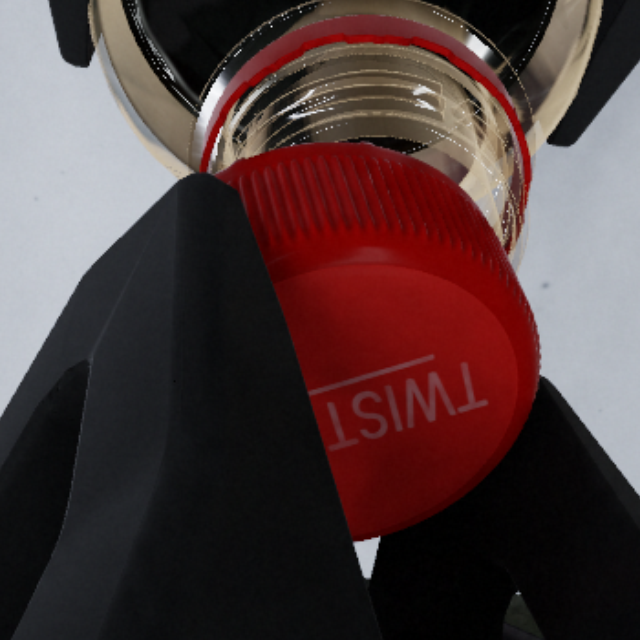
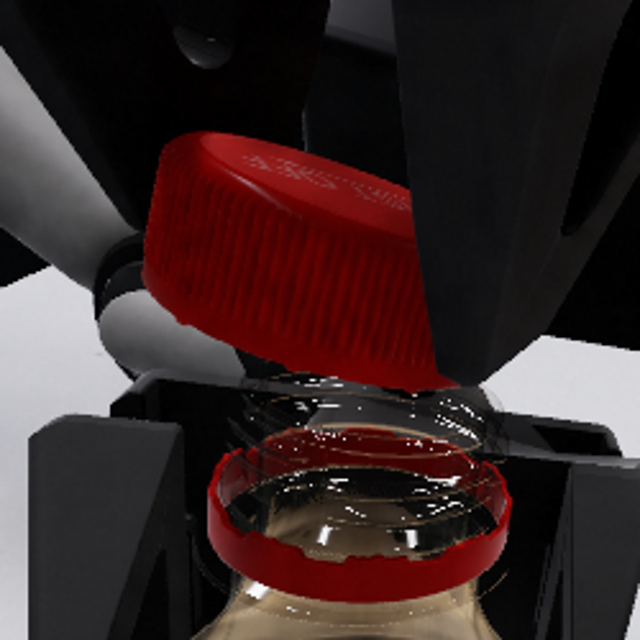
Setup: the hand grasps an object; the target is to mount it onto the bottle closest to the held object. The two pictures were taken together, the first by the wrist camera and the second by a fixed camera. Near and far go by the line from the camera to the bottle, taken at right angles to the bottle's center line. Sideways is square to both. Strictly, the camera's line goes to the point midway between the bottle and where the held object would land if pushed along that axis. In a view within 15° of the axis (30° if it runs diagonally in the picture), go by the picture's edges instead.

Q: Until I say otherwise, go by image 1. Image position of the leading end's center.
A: (314, 309)
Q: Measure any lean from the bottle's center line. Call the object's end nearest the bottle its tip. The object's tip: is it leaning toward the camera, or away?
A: toward
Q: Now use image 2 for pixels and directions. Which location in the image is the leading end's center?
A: (334, 322)
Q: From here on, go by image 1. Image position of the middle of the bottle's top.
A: (371, 259)
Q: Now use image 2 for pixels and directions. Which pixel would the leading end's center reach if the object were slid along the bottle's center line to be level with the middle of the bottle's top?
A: (330, 388)
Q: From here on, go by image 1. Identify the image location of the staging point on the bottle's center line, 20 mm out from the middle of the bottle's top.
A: (387, 411)
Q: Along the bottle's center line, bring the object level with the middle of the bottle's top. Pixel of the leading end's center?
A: (313, 263)
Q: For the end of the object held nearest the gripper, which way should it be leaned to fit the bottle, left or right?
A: left
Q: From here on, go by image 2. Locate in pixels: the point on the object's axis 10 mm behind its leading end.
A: (359, 221)
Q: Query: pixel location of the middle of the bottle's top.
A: (382, 391)
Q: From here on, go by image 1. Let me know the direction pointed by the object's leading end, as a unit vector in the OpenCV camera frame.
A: [-0.16, -0.61, 0.78]
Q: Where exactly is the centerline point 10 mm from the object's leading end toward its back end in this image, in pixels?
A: (337, 391)
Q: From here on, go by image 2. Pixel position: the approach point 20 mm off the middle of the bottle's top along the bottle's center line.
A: (401, 191)
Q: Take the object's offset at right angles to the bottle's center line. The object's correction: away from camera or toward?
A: Away from the camera.
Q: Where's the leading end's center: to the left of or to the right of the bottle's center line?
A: left
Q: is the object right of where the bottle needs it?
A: no
